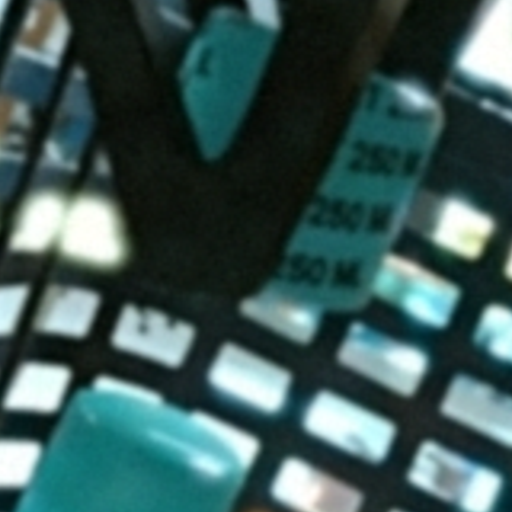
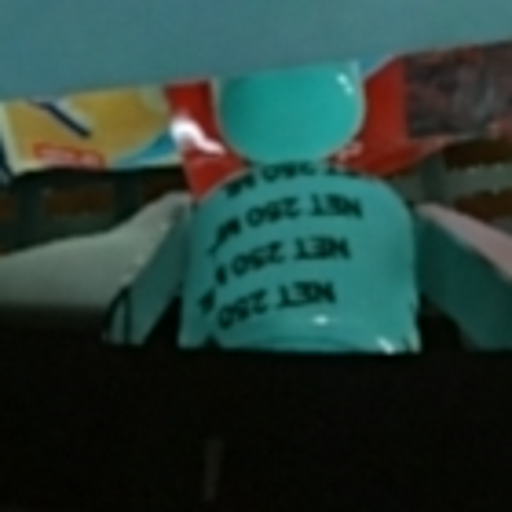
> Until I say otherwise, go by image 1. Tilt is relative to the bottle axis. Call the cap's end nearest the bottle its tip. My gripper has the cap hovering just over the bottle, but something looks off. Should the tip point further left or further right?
Further left.
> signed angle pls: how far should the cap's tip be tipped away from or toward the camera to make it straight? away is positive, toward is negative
-5.1°
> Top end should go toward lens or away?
away
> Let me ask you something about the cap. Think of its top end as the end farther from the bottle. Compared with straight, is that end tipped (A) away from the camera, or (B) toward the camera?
B
